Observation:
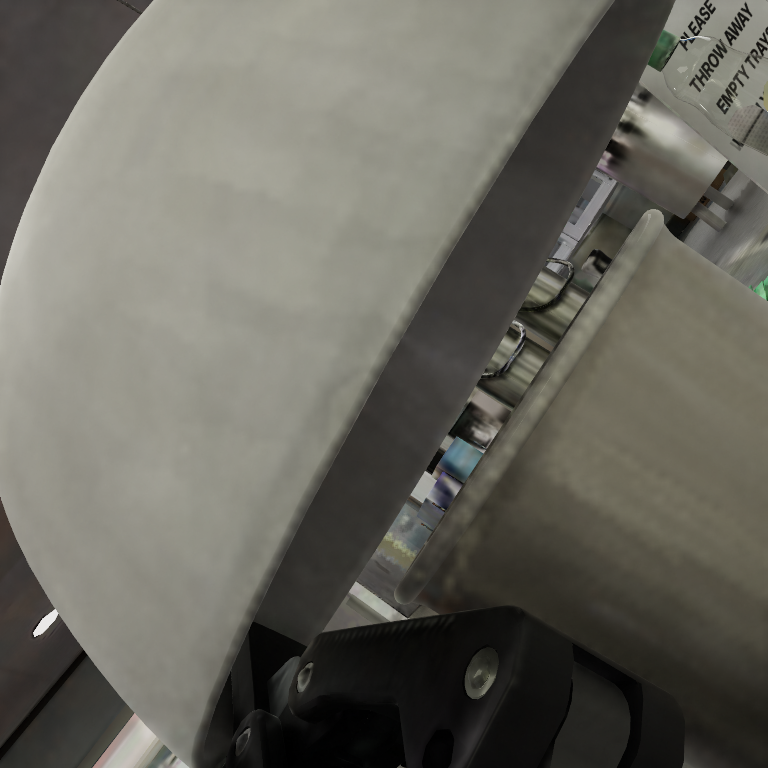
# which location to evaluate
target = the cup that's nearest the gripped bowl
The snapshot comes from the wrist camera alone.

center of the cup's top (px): [516, 405]
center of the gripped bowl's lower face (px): [461, 372]
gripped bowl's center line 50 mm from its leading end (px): [260, 257]
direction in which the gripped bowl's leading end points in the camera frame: [0.85, 0.50, -0.16]
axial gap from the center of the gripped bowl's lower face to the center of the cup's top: 0.0132 m
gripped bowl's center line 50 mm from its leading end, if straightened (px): [267, 247]
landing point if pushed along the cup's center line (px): [515, 407]
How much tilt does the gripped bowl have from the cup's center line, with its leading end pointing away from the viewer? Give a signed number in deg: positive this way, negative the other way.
0
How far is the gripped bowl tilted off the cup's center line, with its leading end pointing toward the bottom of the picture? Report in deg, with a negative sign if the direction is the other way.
-3
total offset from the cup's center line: 0.0008 m
